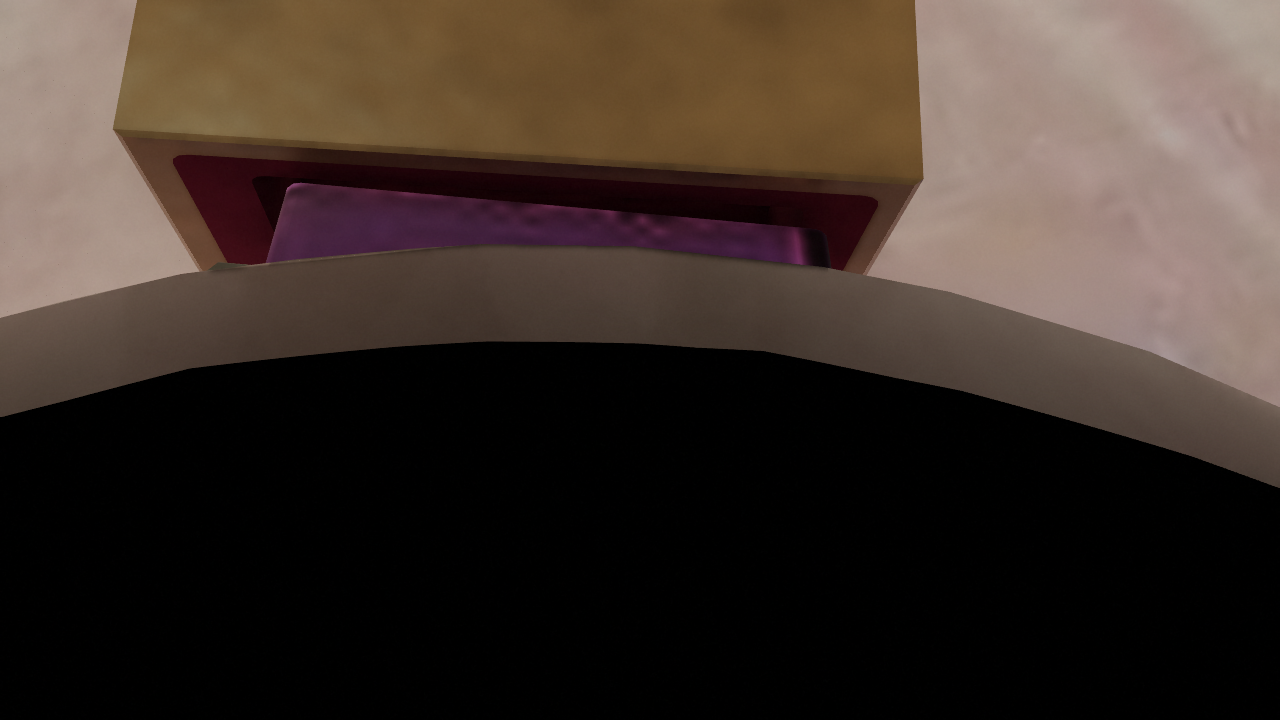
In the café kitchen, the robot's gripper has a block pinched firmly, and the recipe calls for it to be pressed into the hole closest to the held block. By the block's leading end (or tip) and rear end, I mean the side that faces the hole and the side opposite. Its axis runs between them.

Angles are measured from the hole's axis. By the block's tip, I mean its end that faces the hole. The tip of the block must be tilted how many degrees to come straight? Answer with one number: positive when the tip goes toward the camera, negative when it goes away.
+23°

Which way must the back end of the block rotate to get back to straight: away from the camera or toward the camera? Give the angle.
Away from the camera, 23°

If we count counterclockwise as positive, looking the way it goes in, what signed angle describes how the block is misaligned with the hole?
-2°

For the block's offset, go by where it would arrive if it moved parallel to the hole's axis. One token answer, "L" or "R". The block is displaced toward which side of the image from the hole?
R

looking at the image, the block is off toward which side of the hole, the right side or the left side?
the right side

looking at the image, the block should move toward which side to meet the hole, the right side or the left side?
the left side

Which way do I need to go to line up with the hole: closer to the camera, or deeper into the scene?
Deeper into the scene.

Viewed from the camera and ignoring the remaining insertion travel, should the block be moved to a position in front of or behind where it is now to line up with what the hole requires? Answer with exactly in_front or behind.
behind

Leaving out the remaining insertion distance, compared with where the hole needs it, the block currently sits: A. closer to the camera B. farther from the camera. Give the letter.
A
